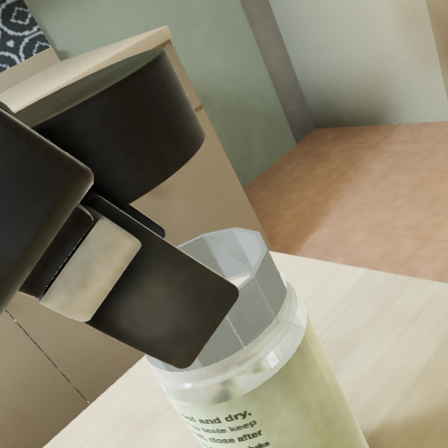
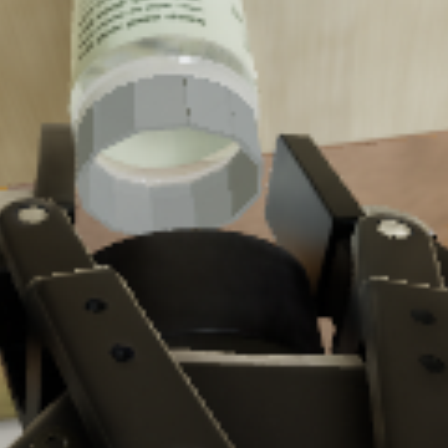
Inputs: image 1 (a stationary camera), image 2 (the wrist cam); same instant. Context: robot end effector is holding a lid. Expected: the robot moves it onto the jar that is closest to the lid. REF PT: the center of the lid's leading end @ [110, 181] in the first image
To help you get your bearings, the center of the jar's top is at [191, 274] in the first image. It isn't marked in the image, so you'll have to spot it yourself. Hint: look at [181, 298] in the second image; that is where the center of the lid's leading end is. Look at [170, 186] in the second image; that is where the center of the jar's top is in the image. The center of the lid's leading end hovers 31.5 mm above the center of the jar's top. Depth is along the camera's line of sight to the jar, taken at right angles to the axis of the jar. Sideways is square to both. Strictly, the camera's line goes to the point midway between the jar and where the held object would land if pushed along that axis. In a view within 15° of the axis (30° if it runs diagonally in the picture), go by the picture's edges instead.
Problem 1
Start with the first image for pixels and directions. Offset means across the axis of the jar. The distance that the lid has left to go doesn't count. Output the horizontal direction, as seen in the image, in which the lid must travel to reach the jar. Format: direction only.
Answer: right

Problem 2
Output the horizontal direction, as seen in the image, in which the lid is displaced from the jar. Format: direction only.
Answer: left

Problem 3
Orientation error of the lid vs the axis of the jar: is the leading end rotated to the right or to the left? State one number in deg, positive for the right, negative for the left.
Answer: 0

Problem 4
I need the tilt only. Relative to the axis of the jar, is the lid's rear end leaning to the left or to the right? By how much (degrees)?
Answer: 0°

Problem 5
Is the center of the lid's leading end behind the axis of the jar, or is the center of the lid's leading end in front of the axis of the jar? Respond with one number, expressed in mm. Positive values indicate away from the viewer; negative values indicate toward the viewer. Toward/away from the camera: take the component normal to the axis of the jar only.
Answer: -1.5

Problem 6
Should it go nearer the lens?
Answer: No
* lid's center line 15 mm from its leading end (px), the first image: [73, 120]
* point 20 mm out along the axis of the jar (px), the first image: [154, 210]
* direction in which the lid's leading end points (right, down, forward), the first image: [0.36, 0.77, 0.52]
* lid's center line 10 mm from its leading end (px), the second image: [186, 347]
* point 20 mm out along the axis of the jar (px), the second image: [177, 262]
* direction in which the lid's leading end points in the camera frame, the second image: [0.00, -0.73, 0.68]
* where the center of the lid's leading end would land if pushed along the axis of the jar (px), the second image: [169, 172]
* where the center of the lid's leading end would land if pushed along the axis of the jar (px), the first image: [175, 286]

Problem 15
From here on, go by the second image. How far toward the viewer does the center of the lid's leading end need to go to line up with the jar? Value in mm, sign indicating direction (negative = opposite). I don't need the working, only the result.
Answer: -5.3

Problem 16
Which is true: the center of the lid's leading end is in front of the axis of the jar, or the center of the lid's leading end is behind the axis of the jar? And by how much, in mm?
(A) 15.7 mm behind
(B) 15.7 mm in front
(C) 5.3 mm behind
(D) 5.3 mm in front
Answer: D
